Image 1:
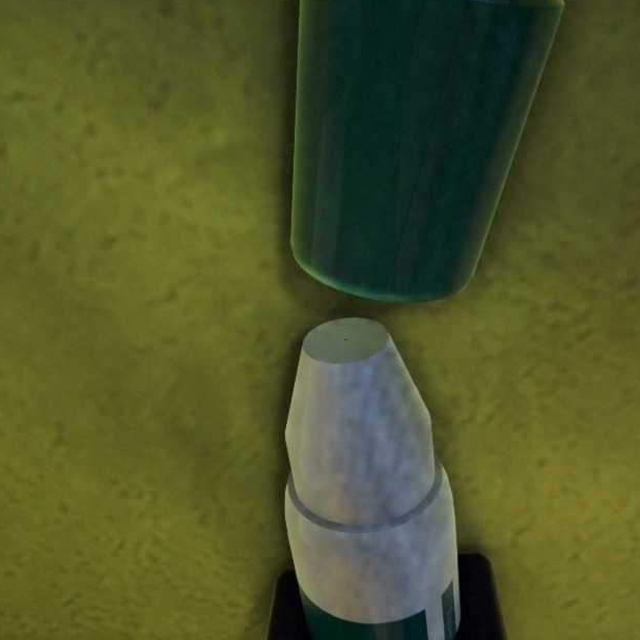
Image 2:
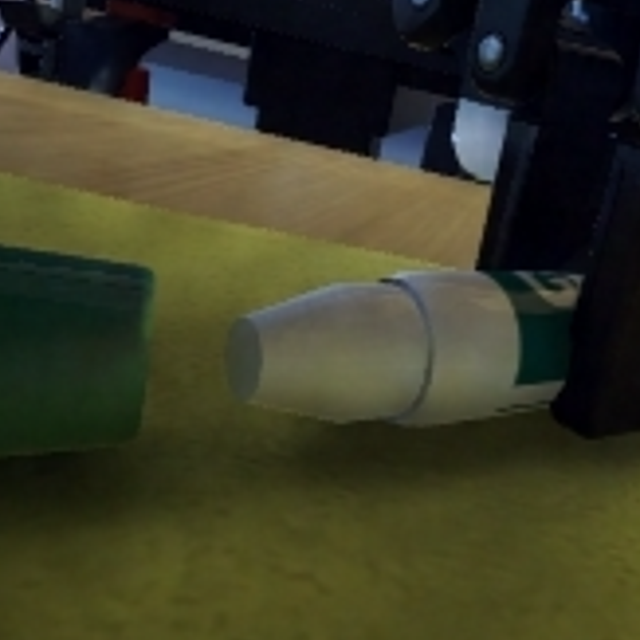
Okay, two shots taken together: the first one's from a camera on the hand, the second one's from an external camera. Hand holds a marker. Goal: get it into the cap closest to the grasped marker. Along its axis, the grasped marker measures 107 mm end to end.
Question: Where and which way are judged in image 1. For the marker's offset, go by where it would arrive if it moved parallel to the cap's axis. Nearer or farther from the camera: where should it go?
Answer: farther

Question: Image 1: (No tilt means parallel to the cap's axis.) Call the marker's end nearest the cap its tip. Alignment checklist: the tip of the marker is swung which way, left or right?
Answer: left

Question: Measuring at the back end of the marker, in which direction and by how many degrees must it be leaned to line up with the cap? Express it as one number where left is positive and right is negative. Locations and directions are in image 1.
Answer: +15°

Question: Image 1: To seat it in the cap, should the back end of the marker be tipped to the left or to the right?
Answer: left

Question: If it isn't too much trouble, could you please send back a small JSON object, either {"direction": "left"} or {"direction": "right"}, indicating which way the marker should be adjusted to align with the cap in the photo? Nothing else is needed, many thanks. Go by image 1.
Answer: {"direction": "right"}

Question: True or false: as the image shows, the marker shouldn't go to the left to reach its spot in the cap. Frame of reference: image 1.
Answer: True

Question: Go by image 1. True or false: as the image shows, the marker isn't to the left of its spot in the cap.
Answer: False
